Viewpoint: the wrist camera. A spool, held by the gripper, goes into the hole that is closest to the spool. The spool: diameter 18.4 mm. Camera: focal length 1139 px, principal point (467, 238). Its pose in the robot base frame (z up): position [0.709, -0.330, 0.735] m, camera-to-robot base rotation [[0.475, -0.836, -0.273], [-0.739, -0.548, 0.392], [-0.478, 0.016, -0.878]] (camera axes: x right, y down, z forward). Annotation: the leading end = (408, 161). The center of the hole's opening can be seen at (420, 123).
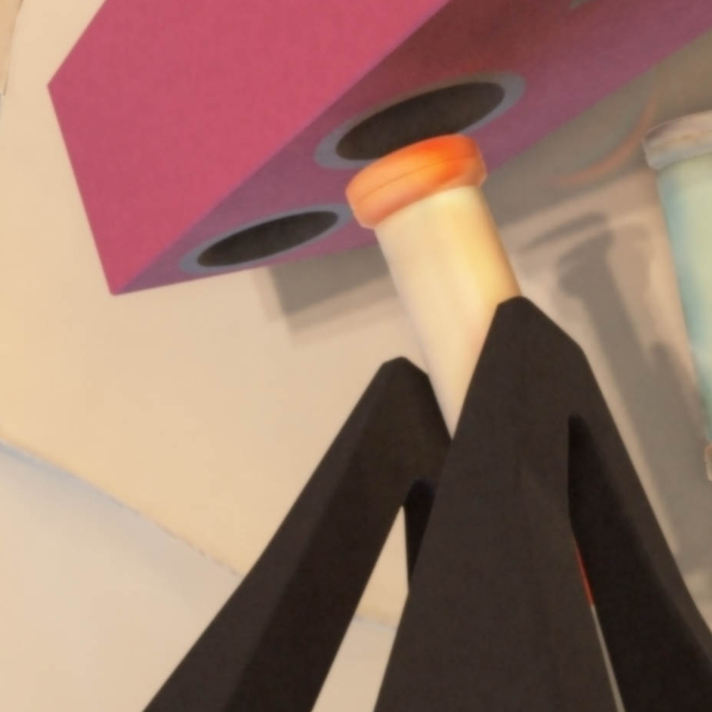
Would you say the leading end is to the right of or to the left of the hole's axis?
left

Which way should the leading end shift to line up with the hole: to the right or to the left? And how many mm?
right, 3.2 mm

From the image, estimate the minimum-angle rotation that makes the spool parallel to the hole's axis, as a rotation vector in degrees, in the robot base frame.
[-1, 1, 0]

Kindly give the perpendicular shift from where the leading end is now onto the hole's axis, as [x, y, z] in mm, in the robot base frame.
[0.4, -0.3, -5.8]

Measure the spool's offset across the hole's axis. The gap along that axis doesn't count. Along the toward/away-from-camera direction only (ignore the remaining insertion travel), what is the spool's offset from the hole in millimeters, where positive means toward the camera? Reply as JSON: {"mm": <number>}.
{"mm": 4.9}

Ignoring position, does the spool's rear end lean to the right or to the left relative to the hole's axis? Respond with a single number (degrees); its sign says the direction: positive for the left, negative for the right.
-1

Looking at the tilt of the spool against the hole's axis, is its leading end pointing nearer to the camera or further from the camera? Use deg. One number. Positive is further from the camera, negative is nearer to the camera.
-1

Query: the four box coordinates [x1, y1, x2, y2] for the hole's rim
[335, 82, 504, 160]

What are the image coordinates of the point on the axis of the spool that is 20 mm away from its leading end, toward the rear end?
(463, 306)

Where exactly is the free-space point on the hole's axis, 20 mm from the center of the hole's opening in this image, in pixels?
(471, 262)

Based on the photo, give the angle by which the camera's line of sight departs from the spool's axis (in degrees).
77°

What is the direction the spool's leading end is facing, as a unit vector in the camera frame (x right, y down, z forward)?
[-0.35, -0.92, 0.15]

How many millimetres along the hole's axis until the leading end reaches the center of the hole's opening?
5.7 mm

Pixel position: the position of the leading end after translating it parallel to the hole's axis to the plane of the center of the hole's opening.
(394, 121)

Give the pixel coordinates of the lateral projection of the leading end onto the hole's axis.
(434, 161)
